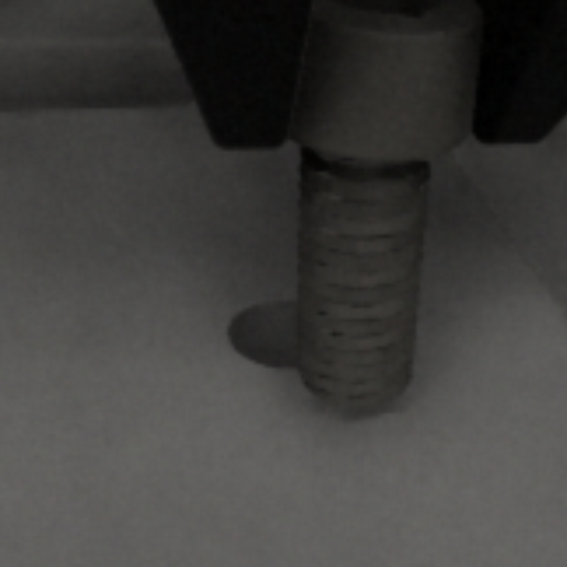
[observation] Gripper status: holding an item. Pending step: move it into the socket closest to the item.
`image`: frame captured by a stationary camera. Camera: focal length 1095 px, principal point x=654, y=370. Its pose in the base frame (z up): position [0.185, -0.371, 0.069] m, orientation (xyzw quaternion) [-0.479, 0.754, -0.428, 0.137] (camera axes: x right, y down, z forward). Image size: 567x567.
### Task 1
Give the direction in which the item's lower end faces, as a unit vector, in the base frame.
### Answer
[-0.03, 0.01, -1.00]
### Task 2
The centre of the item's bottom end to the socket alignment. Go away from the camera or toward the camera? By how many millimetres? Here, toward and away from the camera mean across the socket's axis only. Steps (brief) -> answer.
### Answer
Lower end at x=354, y=372, socket at x=290, y=331
Gap along the axis ≈ 2.3 mm
Pushed straight in, it lands at x=353, y=396
Its miss has a component of 62.9 px toward the camera
Scale that way ≈ 8.12 px/mm
Offset = 62.9 / 8.12 = 7.7 mm
Final answer: 7.7 mm away
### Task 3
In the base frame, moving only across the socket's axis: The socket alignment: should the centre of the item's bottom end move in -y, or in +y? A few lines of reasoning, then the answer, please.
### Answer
Move right ≈ -4.8 mm, along [-0.32, -0.95, 0.00]
Move away from the camera ≈ 7.7 mm, along [0.95, -0.32, 0.00]
y: -4.8 × -0.95 + 7.7 × -0.32 = 2.1 mm
Final answer: +y
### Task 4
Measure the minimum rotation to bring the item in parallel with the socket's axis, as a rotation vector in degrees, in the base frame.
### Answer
[-1, -2, 0]
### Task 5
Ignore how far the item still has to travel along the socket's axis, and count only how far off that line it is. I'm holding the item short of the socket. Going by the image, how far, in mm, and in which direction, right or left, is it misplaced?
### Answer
4.8 mm, right
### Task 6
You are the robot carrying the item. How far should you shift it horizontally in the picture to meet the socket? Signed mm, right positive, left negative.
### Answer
-4.8 mm
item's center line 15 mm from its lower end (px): x=364, y=191
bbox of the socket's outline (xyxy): [229, 298, 348, 366]
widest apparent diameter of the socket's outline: 119 px
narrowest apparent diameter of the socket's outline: 68 px
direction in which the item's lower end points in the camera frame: [-0.20, 0.79, 0.57]
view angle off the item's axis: 53°
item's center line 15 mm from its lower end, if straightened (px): x=363, y=194
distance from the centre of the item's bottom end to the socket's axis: 9.1 mm
